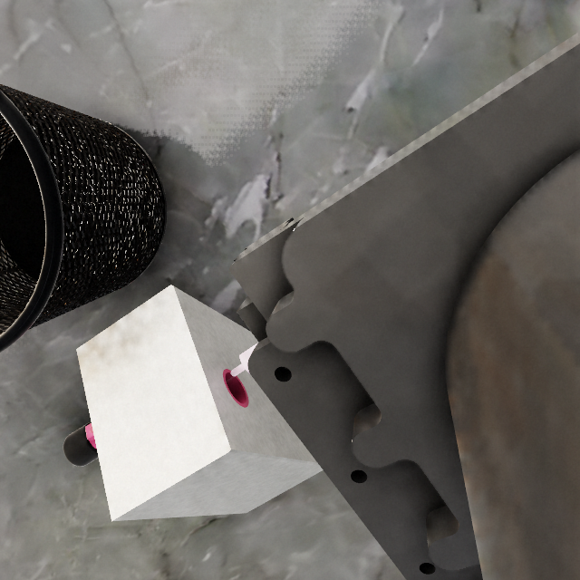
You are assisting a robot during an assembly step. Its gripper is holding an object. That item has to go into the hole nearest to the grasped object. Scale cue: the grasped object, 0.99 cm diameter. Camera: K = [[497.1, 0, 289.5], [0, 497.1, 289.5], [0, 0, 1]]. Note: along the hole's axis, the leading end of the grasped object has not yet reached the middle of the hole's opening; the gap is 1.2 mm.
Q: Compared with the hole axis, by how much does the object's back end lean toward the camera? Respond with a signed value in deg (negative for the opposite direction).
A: -3
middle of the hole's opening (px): (236, 387)
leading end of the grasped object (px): (231, 374)
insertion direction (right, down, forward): [-0.83, 0.53, 0.18]
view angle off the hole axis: 69 degrees
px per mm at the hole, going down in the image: 3.1
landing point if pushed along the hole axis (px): (228, 376)
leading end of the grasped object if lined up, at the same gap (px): (239, 386)
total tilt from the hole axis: 3 degrees
